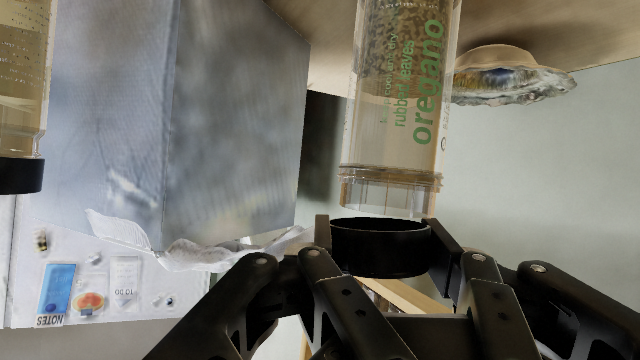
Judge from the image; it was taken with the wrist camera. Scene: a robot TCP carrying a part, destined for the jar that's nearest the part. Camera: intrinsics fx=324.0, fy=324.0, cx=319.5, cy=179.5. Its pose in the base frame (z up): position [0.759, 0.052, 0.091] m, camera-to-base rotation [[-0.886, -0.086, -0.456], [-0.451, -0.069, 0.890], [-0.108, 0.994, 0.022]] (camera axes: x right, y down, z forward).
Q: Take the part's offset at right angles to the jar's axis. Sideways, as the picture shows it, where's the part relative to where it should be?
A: Too far left
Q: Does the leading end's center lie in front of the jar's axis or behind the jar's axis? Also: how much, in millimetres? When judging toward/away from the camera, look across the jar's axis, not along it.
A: Unclear from this view: somewhere between 8.0 mm in front and 13.0 mm behind. I'd look again from closer, or from another side.
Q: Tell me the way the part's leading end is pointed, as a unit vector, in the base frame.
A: [0.08, 0.05, -1.00]
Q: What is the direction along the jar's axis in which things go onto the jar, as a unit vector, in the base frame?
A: [0.00, 0.00, -1.00]
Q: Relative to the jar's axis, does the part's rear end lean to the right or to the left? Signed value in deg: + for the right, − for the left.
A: 5
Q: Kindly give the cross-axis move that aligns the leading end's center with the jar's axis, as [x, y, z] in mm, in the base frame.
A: [-0.5, -4.7, 0.0]
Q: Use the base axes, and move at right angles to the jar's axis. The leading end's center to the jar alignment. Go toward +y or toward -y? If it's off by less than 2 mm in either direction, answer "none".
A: -y
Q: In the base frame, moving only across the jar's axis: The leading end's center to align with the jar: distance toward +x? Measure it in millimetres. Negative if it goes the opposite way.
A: -0.5
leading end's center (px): (376,223)
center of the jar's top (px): (385,210)
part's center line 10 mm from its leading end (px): (376,243)
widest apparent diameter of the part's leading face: 106 px
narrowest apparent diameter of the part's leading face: 14 px
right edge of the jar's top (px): (433,216)
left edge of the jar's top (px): (339,204)
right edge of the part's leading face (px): (430,225)
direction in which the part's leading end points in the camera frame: [0.01, -1.00, -0.01]
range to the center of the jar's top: 15.7 cm
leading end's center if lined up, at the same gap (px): (383,225)
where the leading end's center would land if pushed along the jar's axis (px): (378,208)
